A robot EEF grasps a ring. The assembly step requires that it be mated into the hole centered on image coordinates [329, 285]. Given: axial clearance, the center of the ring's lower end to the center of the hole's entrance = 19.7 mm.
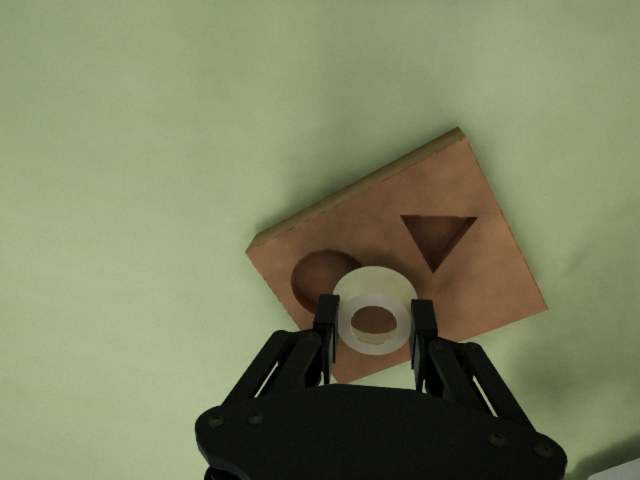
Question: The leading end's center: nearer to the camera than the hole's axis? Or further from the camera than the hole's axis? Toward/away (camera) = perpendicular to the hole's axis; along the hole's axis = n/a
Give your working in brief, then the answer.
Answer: Leading end at (374, 303), hole at (329, 285)
Gap along the axis ≈ 19.7 mm
Pushed straight in, it lands at (375, 279)
Its miss has a component of 11.9 px nearer to the camera
Scale that way ≈ 1.86 px/mm
Offset = 11.9 / 1.86 = 6.4 mm
Answer: nearer

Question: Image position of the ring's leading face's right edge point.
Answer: (417, 309)

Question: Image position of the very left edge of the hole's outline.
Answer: (290, 279)

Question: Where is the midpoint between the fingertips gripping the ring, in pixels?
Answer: (373, 317)

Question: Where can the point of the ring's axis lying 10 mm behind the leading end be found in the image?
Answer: (373, 317)

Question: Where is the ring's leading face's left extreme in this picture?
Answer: (332, 297)

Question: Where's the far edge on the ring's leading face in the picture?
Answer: (368, 337)

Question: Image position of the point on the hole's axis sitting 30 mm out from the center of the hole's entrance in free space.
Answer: (321, 322)

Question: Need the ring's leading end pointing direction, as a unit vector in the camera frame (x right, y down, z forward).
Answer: [0.13, -0.43, 0.90]

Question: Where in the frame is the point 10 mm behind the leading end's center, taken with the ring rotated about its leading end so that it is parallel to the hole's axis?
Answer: (373, 316)

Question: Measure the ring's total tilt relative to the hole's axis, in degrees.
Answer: 1
